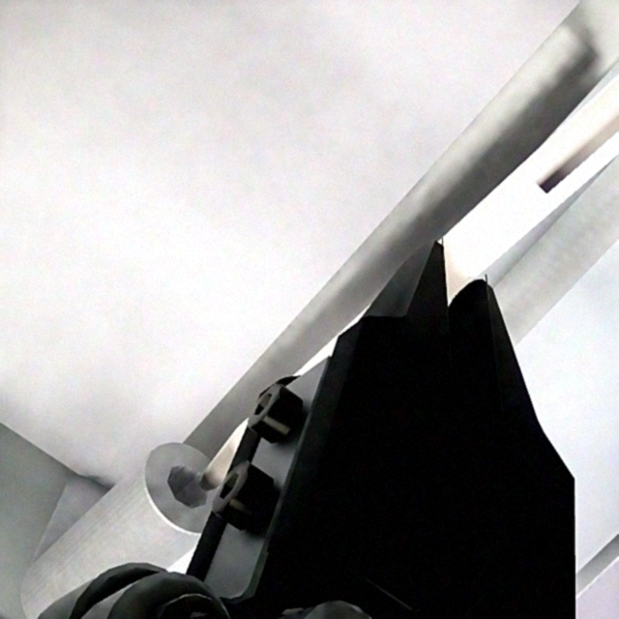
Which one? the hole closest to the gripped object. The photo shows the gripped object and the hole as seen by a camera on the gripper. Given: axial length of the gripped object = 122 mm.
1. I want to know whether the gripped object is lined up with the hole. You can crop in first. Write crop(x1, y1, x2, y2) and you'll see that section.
crop(130, 440, 260, 570)
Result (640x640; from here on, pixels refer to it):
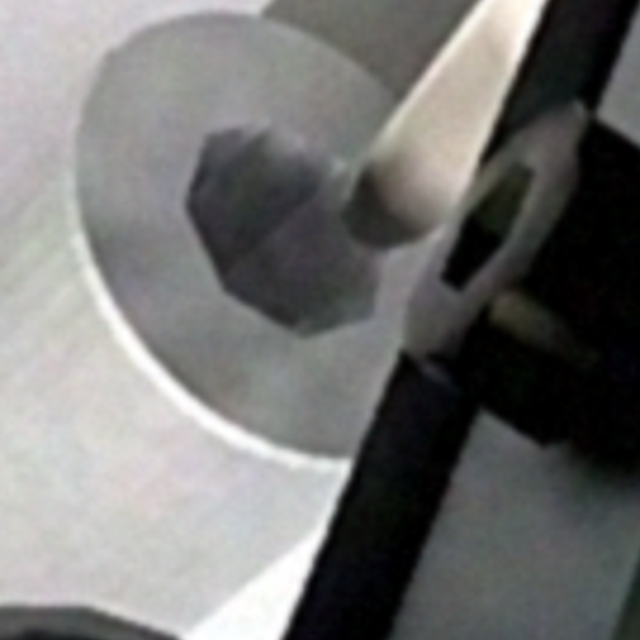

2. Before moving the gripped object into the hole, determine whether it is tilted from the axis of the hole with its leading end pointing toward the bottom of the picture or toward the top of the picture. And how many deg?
1° down

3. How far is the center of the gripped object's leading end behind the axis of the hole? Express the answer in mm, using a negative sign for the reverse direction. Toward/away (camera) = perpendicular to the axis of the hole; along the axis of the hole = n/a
+2.2

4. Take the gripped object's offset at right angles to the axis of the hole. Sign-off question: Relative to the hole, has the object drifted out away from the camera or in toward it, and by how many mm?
Out away from the camera, 2.2 mm

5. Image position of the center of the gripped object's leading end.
(370,221)

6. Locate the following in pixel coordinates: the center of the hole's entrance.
(288,226)

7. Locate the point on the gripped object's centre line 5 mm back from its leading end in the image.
(443,155)

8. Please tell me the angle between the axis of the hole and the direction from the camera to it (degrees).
47

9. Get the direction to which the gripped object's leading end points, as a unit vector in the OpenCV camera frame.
[-0.64, 0.63, 0.44]

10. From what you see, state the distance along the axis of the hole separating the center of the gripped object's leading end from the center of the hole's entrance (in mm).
1.4

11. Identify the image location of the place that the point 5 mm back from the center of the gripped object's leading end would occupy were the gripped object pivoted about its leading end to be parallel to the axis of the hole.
(444,156)

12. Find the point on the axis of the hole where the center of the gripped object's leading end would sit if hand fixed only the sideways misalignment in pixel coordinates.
(309,208)

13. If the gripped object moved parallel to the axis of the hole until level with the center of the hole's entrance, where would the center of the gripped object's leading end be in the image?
(349,239)
